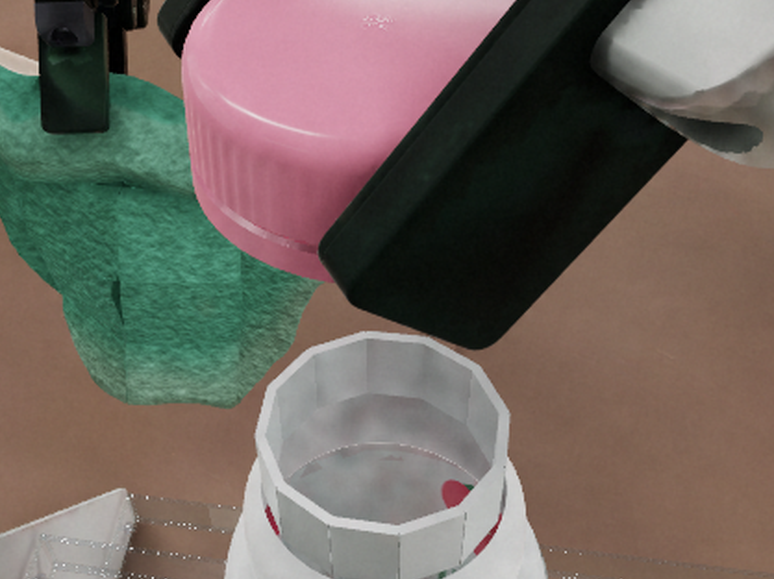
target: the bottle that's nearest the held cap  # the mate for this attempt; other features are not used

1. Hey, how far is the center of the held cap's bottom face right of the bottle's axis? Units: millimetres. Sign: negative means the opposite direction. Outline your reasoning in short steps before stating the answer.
Lower end at x=373, y=158, bottle at x=381, y=424
Gap along the axis ≈ 42.5 mm
Pushed straight on, it lands at x=376, y=395
Its miss has a component of 4.9 px left
Scale that way ≈ 7.34 px/mm
Offset = 4.9 / 7.34 = 0.7 mm
Final answer: -0.7
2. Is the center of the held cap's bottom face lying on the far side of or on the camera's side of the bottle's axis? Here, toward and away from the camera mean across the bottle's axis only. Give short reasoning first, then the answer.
Lower end at x=373, y=158, bottle at x=381, y=424
Gap along the axis ≈ 42.5 mm
Pushed straight on, it lands at x=376, y=395
Its miss has a component of 29.7 px away from the camera
Scale that way ≈ 5.78 px/mm
Offset = 29.7 / 5.78 = 5.1 mm
Final answer: far side
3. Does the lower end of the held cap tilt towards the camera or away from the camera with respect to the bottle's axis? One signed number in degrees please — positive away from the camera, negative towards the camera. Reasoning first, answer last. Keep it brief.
If it were straight, the held cap would be seen about 50° from end-on
It's seen about 52° from end-on
Its rear end leans 52 - 50 = 2° away from the camera, so its lower end points towards the camera
Final answer: -2
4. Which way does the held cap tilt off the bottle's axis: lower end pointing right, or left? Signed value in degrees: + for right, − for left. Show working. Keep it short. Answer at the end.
Lower end at x=373, y=158
10 mm back along its center line: x=376, y=80
If it were straight, that would be at x=372, y=82
The difference has a component of 3.4 px right
At about 9.83 px/mm, that's 3.4 / 9.83 = 0.3 mm
Its rear end leans asin(0.3 / 10) = 2° that way, so its lower end points left
Final answer: -2
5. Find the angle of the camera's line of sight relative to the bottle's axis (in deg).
36
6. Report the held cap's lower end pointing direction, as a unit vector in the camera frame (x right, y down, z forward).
[0.09, 0.68, 0.73]
